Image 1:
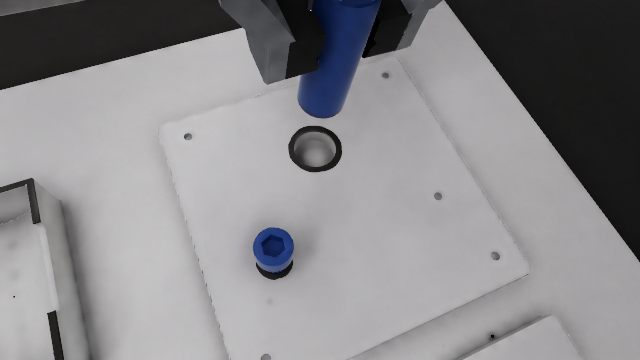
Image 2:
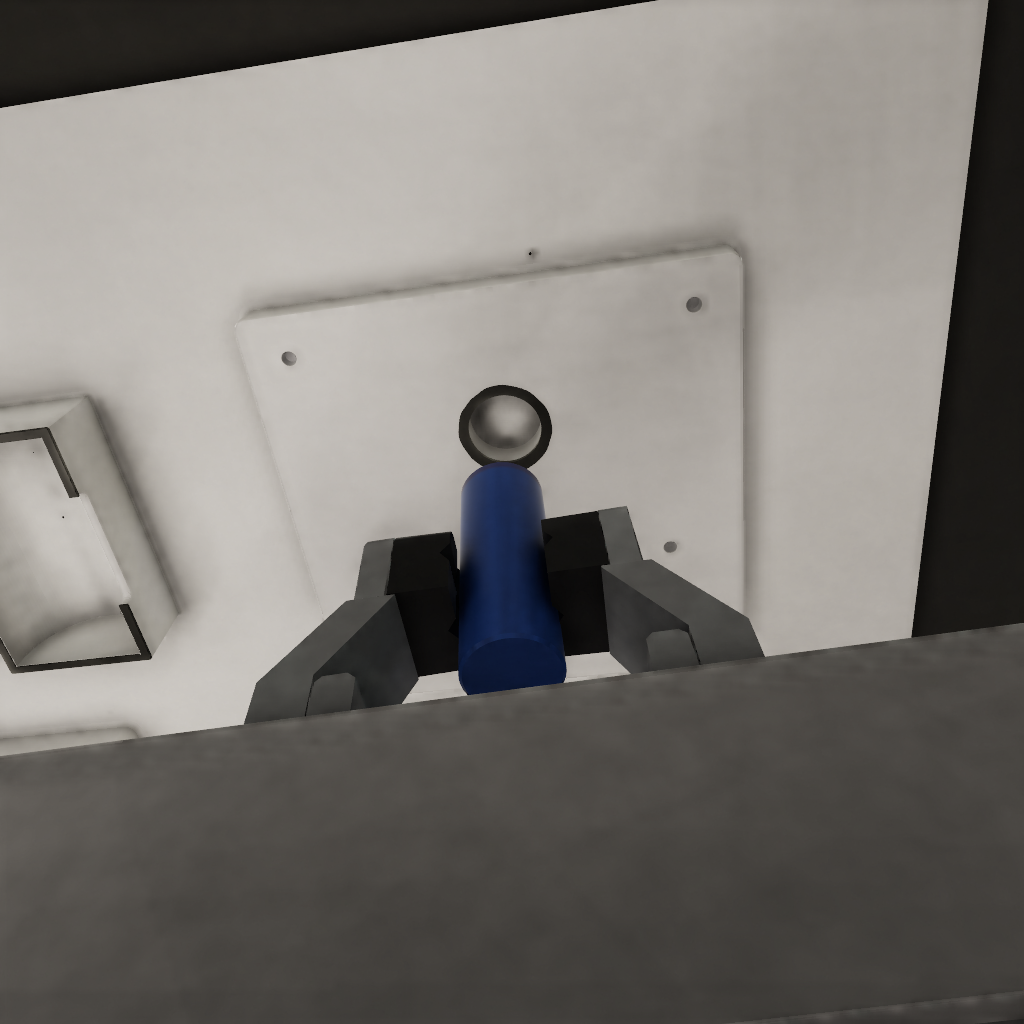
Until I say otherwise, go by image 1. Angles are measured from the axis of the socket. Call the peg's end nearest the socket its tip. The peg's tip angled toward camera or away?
away
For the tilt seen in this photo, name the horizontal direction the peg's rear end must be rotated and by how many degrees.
Left, 5°
